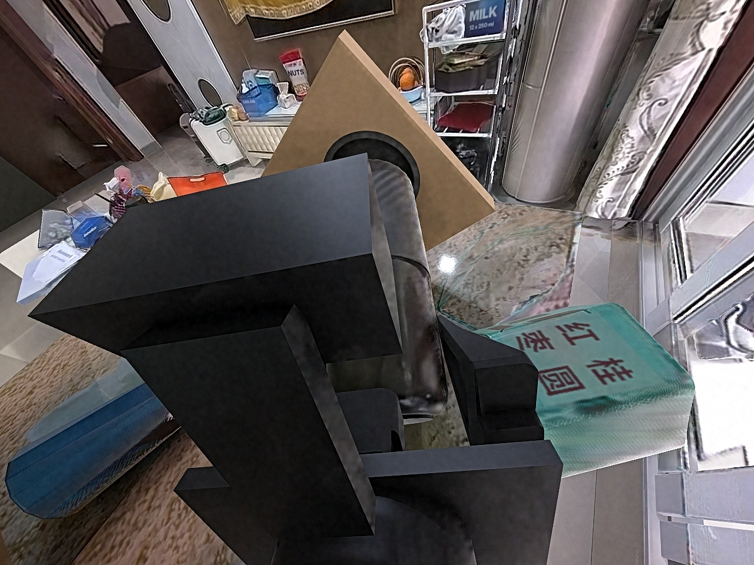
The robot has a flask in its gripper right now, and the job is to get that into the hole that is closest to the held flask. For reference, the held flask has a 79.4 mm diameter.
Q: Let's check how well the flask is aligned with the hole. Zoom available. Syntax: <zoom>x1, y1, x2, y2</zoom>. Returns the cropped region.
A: <zoom>110, 130, 520, 540</zoom>
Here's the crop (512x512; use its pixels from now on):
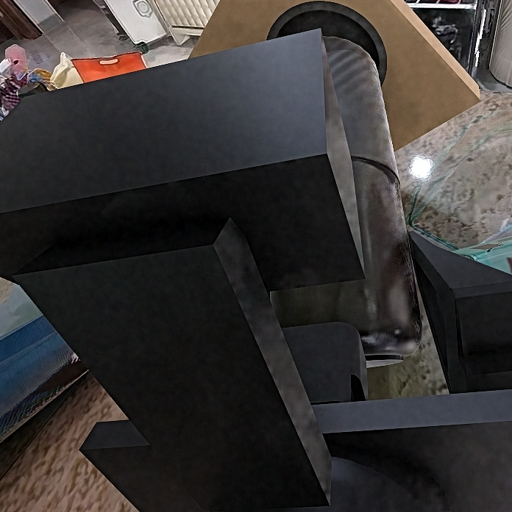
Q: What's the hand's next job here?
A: Swing the flask's back end 13° to the left, pivoting on its leading end. Move the flask 3 mm to the left and 2 mm away from the viewer. Then slide it straight in.
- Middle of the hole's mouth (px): x=325, y=65
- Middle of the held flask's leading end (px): x=323, y=86
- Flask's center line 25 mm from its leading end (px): x=326, y=110
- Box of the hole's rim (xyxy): [273, 10, 379, 107]
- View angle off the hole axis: 34°
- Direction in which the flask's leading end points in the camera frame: [-0.07, -0.85, 0.53]
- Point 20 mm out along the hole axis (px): x=321, y=80
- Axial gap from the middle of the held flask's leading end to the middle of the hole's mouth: 28 mm
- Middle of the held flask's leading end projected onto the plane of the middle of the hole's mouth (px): x=329, y=64
